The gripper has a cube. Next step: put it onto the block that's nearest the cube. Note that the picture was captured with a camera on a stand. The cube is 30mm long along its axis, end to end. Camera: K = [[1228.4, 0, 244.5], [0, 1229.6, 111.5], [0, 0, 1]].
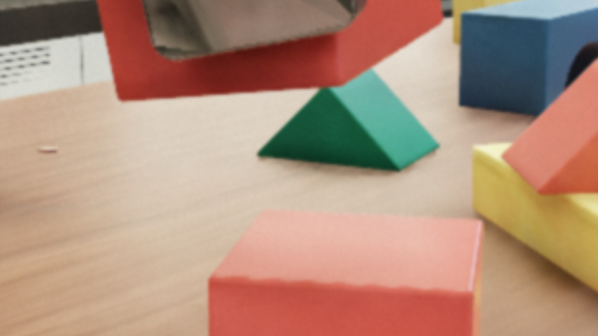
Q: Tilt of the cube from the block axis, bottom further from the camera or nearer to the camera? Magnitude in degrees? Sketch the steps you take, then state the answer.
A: If it were straight, the cube would be seen about 81° from end-on
It's seen about 80° from end-on
Its upper end leans 81 - 80 = 1° nearer to the camera, so its bottom points further from the camera
Final answer: Further, 1°

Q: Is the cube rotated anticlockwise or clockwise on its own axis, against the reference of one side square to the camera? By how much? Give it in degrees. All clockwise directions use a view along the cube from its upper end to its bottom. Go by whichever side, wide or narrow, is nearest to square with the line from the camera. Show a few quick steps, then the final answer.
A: Across its bottom, its midline runs from [184, 70] to [399, 52]
Square to the camera, that would run from [165, 85] to [407, 39]
So it's rolled about 30° clockwise
Final answer: Clockwise, 30°

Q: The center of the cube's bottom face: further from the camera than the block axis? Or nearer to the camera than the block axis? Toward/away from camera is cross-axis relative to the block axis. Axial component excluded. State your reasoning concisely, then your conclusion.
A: Bottom at [286, 62], block at [354, 245]
Gap along the axis ≈ 22.8 mm
Pushed straight on, it lands at [288, 249]
Its miss has a component of 4.6 px nearer to the camera
Scale that way ≈ 2.55 px/mm
Offset = 4.6 / 2.55 = 1.8 mm
Final answer: Nearer

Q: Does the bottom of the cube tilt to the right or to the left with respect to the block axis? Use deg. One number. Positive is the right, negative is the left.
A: 10

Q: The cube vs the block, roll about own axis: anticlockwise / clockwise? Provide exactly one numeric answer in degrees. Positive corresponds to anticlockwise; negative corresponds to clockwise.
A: -17

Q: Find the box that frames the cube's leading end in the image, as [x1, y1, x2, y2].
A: [115, 23, 445, 103]

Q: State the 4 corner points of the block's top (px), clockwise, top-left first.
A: [260, 207], [484, 217], [474, 293], [205, 276]

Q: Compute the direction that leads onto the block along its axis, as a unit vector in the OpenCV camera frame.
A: [0.02, 0.98, 0.20]

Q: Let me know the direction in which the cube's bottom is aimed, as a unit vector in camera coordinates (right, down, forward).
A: [0.19, 0.96, 0.21]

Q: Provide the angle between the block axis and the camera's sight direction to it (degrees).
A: 72°

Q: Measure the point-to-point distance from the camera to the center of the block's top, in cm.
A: 15.1 cm

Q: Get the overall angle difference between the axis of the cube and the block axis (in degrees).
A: 10°
